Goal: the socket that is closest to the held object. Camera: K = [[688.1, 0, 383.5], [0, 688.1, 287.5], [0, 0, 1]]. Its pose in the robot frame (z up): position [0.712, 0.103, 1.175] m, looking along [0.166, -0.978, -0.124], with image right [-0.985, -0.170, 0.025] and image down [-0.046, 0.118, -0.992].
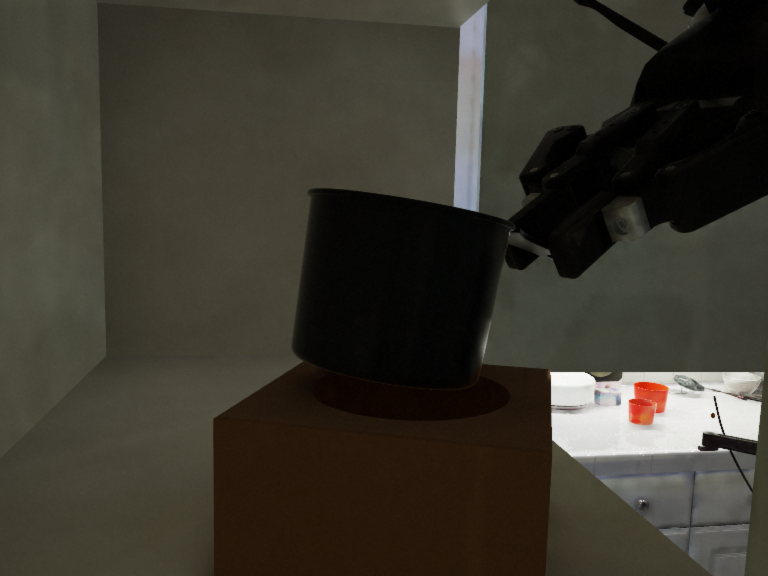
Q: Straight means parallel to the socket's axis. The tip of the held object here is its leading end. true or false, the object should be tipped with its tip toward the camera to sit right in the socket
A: false
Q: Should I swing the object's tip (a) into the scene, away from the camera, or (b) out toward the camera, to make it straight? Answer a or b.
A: a
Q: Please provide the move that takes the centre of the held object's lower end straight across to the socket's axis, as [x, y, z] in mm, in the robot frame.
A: [-10.3, 0.6, 0.0]
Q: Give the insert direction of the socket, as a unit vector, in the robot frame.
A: [0.00, 0.00, -1.00]
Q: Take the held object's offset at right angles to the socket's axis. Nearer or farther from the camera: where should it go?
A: nearer
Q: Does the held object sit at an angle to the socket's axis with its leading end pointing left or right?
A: Left
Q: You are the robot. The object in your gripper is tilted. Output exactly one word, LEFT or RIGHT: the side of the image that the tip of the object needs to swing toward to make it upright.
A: RIGHT
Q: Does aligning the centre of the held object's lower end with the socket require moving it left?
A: No
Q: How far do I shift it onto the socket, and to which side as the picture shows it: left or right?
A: 10 mm to the right
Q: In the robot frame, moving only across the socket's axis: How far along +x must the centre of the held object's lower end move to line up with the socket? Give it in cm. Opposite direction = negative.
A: -1.0
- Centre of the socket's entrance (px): (410, 389)
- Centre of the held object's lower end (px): (383, 368)
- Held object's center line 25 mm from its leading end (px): (395, 302)
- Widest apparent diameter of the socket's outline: 200 px
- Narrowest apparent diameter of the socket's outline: 54 px
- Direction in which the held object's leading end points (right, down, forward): [-0.17, 0.98, 0.04]
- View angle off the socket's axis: 74.5°
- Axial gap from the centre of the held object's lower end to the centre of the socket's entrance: 0.7 cm
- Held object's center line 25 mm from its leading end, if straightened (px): (385, 302)
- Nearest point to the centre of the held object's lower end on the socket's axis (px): (410, 370)
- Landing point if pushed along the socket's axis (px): (383, 387)
